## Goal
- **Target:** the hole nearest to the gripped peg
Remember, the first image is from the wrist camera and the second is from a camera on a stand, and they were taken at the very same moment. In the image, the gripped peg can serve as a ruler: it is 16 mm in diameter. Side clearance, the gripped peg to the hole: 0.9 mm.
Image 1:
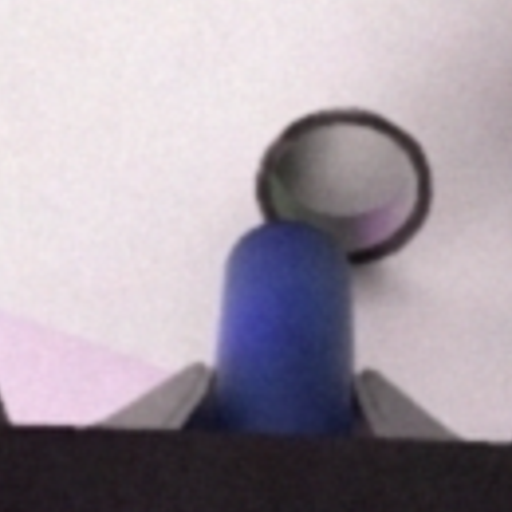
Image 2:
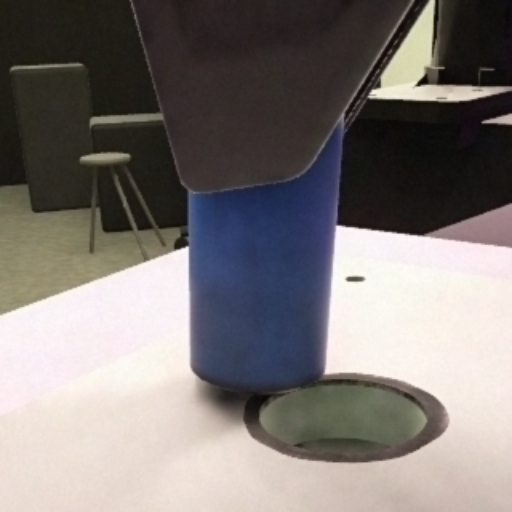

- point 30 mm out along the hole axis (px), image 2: (346, 121)
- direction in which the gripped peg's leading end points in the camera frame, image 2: [-0.03, 0.89, 0.45]
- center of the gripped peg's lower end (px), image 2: (257, 367)
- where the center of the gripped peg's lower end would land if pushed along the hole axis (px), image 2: (258, 381)
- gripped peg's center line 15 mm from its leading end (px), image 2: (261, 241)
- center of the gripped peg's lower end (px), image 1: (287, 276)
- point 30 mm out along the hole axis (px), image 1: (354, 368)

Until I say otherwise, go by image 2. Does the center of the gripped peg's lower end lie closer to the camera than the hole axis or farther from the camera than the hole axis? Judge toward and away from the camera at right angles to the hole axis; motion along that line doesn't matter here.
farther
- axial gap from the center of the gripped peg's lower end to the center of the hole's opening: 0.0017 m
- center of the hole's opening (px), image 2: (342, 413)

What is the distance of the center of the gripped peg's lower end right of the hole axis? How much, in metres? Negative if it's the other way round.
-0.0095
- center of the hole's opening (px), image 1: (343, 190)
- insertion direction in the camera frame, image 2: [0.03, 0.89, 0.45]

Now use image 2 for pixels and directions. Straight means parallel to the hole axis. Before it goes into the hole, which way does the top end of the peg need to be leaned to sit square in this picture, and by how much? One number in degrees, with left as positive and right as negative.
4°

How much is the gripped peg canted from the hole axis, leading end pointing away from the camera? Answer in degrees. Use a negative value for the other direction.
0
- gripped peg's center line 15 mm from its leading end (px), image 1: (284, 358)
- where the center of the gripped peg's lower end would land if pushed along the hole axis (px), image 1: (288, 267)
